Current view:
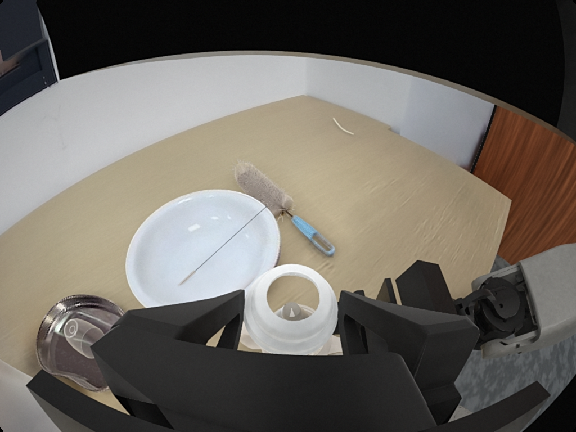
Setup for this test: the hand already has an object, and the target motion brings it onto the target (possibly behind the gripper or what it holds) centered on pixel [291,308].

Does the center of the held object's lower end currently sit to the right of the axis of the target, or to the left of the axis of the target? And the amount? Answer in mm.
left, 1 mm

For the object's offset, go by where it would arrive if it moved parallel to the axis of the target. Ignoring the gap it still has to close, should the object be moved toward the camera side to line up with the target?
No

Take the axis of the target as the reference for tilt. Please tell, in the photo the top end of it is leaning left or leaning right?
right

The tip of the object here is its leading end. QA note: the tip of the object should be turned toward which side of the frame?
Right
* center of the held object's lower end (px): (290, 311)
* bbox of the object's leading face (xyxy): [243, 271, 336, 357]
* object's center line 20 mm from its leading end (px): (293, 298)
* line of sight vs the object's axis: 19°
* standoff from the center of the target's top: 4 mm
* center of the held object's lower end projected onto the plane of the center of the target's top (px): (290, 314)
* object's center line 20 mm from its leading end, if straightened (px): (290, 295)
